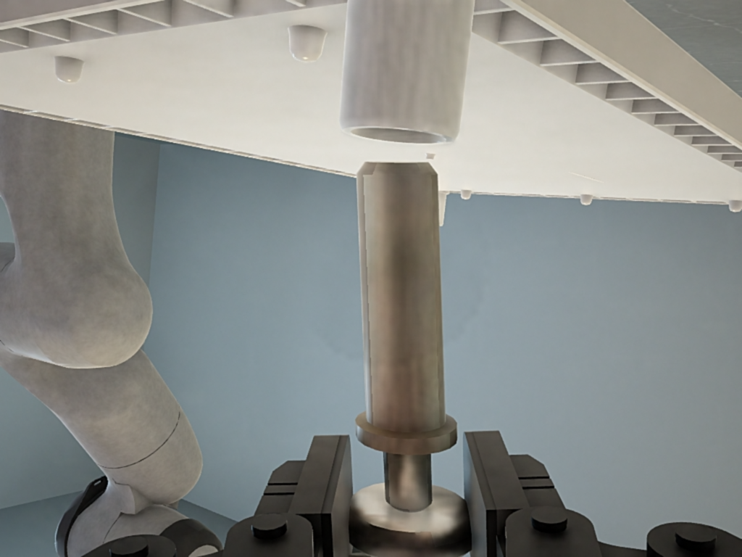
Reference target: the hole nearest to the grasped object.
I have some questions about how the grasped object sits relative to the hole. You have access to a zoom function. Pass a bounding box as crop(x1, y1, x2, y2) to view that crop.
crop(170, 90, 590, 510)
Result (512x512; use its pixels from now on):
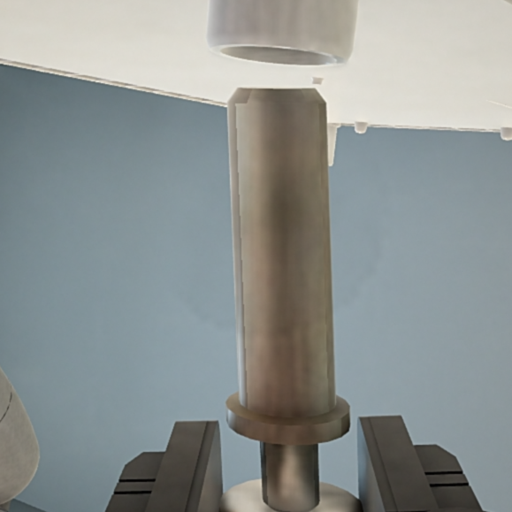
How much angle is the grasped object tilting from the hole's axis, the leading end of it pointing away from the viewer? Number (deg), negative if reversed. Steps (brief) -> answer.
If it were straight, the grasped object would be seen about 84° from end-on
It's seen about 96° from end-on
Its tail end leans 96 - 84 = 12° away from the viewer, so its leading end points toward the viewer
Answer: -12
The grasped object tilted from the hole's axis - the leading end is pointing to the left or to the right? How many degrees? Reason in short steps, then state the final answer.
Leading end at [275, 85]
50 mm back along its center line: [277, 418]
If it were straight, that would be at [242, 441]
The difference has a component of 33.4 px to the right
At about 6.87 px/mm, that's 33.4 / 6.87 = 4.9 mm
Its tail end leans asin(4.9 / 50) = 6° that way, so its leading end points to the left
Answer: left, 6°
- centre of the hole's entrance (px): [278, 56]
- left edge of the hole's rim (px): [222, 51]
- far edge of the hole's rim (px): [277, 63]
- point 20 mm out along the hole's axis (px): [264, 202]
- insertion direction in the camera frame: [0.09, -0.99, -0.05]
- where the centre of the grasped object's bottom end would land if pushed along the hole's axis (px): [278, 57]
